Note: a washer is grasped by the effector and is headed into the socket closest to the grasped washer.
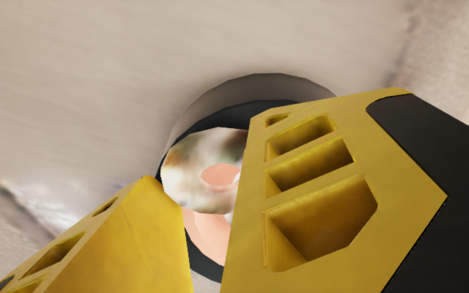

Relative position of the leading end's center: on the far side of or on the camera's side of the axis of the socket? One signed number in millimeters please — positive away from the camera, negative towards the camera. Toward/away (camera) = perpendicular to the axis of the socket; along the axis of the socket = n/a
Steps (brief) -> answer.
Leading end at (221, 172), socket at (266, 214)
Gap along the axis ≈ 4.2 mm
Pushed straight in, it lands at (222, 162)
Its miss has a component of 51.5 px towards the camera
Scale that way ≈ 2.82 px/mm
Offset = 51.5 / 2.82 = 18.3 mm
Final answer: -18.3

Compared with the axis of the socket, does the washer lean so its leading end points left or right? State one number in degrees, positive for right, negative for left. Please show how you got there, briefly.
Leading end at (221, 172)
10 mm back along its center line: (223, 203)
If it were straight, that would be at (218, 197)
The difference has a component of 4.4 px right
At about 4.29 px/mm, that's 4.4 / 4.29 = 1.0 mm
Its rear end leans asin(1.0 / 10) = 6° that way, so its leading end points left
Final answer: -6

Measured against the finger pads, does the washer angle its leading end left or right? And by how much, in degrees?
Hard to tell from this view: somewhere between 10 deg left and 18 deg right. I'd look again from closer, or from another side.

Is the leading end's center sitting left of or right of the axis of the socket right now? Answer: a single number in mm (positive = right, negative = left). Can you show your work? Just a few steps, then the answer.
Leading end at (221, 172), socket at (266, 214)
Gap along the axis ≈ 4.2 mm
Pushed straight in, it lands at (222, 162)
Its miss has a component of 44.2 px left
Scale that way ≈ 3.59 px/mm
Offset = 44.2 / 3.59 = 12.3 mm
Final answer: -12.3

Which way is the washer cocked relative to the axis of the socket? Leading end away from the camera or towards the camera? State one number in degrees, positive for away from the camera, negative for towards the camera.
-11

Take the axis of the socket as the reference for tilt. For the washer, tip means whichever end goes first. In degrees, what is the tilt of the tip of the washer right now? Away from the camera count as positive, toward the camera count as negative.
-11°

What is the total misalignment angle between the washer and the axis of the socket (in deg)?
12 deg
